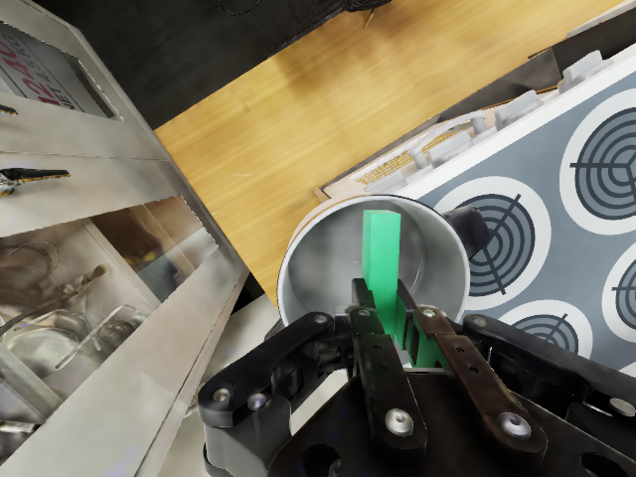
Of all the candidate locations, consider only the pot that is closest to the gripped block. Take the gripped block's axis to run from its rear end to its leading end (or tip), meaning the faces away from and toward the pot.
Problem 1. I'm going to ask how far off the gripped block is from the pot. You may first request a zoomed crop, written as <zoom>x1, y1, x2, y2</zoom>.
<zoom>210, 90, 550, 430</zoom>
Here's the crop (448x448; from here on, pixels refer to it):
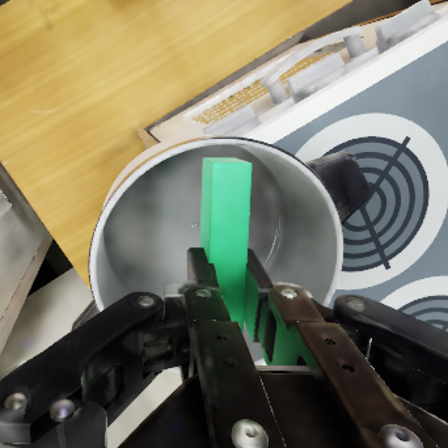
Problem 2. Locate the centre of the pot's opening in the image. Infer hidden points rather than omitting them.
(219, 267)
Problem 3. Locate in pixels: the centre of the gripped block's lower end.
(215, 256)
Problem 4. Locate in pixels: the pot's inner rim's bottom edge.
(214, 373)
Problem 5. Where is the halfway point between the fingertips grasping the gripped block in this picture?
(218, 268)
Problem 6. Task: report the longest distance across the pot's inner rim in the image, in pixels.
247 px
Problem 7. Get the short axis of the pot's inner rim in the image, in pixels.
223 px
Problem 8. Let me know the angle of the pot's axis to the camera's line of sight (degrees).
29°
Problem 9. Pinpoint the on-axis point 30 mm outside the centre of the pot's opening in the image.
(239, 297)
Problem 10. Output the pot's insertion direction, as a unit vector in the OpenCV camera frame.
[-0.08, -0.24, 0.97]
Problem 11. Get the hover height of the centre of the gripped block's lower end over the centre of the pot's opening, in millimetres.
9 mm
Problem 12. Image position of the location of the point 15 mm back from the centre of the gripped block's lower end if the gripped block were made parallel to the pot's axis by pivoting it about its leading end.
(224, 270)
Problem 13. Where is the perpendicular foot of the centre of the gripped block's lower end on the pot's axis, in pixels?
(224, 274)
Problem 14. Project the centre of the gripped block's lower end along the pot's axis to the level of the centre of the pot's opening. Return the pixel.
(210, 249)
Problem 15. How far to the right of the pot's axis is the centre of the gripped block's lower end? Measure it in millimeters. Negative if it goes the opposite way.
-5
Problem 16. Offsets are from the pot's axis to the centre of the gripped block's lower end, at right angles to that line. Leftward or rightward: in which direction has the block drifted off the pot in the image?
Leftward
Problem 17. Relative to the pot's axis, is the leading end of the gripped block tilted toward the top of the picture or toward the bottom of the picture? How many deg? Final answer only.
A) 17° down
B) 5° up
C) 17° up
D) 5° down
D
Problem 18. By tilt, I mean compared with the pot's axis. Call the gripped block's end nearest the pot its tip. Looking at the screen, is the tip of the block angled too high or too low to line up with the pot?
Too low
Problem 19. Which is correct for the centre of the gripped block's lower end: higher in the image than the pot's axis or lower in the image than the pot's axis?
Higher
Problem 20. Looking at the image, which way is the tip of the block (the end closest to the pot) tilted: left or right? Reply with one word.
right
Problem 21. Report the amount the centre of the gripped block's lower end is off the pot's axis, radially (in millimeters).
10 mm
